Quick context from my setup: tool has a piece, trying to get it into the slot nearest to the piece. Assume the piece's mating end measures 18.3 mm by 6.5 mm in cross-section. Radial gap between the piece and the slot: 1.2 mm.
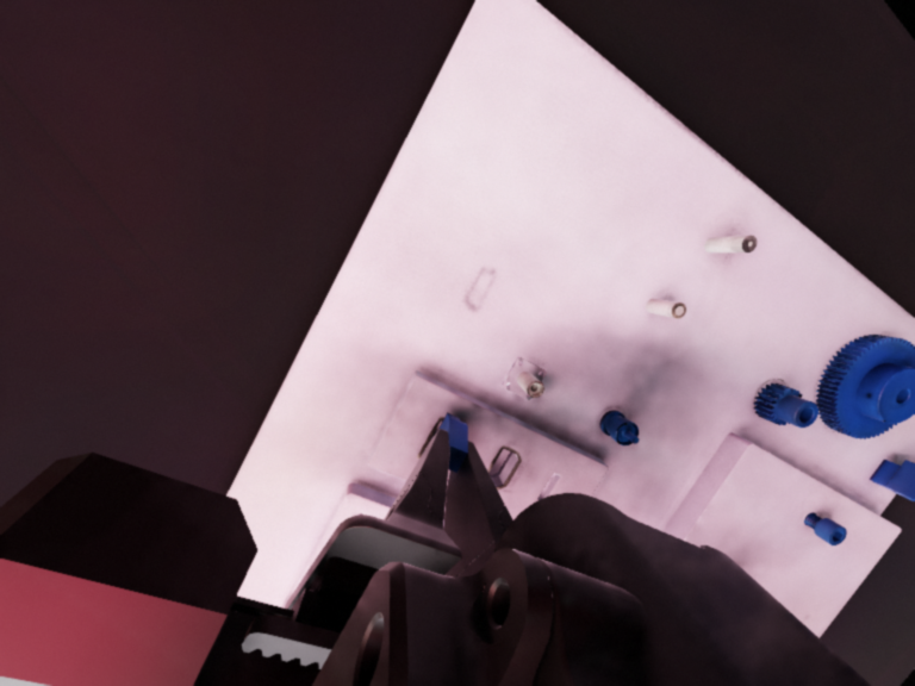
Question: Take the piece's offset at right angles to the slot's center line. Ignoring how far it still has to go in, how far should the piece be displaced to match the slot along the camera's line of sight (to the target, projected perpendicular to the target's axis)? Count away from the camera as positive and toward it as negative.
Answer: +4.4 mm
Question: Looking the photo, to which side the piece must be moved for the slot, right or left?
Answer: Left
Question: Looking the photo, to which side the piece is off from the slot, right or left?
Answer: Right
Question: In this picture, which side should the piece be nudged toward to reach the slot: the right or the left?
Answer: It should be nudged toward the left.
